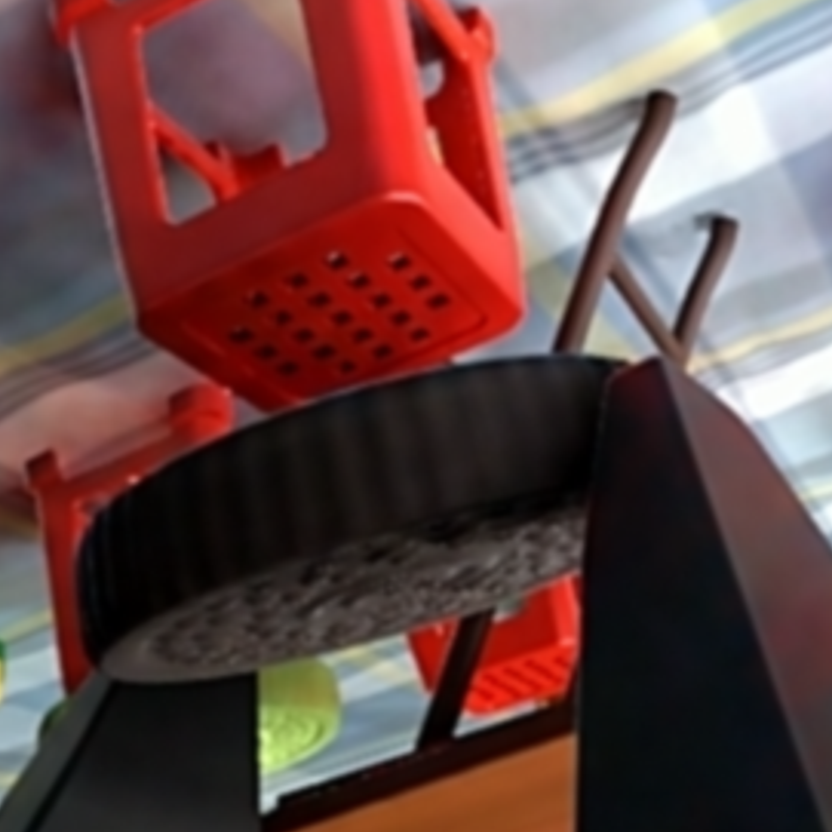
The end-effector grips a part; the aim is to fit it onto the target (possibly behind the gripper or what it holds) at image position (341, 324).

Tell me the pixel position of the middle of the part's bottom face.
(378, 474)

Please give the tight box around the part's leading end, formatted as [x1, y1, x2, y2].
[75, 344, 663, 573]

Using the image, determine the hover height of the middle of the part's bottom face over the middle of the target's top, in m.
0.0170 m

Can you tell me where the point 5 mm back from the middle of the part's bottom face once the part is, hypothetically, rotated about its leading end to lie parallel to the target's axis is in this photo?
(391, 540)

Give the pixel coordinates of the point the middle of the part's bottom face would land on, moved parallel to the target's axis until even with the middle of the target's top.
(342, 286)

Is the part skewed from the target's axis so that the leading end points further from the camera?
no

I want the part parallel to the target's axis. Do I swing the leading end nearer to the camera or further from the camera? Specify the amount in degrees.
further, 10 deg

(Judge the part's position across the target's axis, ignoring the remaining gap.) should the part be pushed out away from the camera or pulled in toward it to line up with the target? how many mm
pushed out away from the camera, 6.0 mm

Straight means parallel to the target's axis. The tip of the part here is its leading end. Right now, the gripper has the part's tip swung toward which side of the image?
Left
